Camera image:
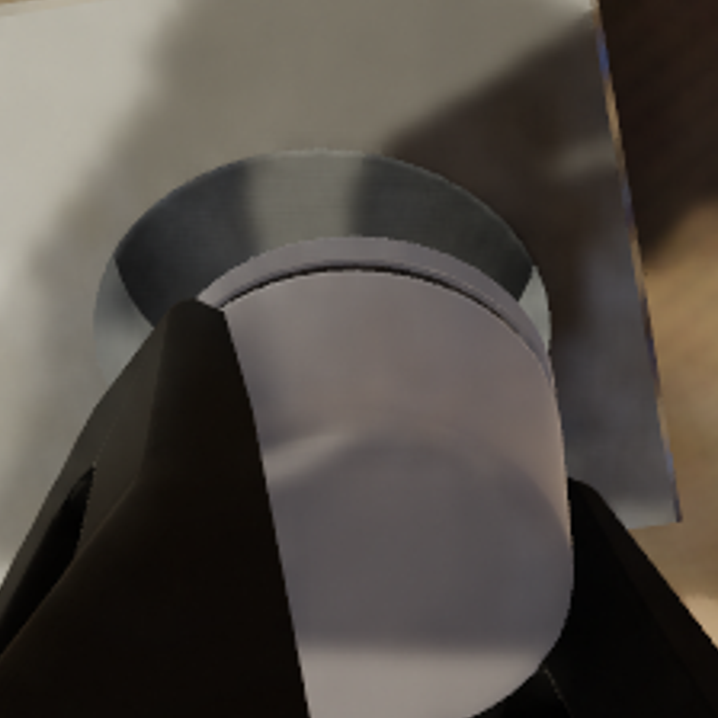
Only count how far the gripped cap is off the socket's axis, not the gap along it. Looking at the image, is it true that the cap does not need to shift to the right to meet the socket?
Yes
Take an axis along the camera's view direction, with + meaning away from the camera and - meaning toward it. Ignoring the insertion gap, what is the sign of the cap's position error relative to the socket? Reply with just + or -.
+
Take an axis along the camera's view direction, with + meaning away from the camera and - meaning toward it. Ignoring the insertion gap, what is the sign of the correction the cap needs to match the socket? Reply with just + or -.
-
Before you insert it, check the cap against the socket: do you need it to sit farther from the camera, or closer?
Closer
